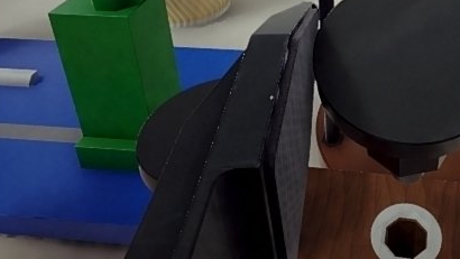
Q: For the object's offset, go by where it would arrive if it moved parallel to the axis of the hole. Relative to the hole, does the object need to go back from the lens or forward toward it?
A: Forward toward the lens, 6 mm.
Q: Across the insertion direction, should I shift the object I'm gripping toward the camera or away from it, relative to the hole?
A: I should shift it toward the camera.
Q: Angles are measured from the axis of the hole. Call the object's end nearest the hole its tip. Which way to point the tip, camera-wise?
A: Toward the camera.
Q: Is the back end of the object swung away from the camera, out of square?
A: No
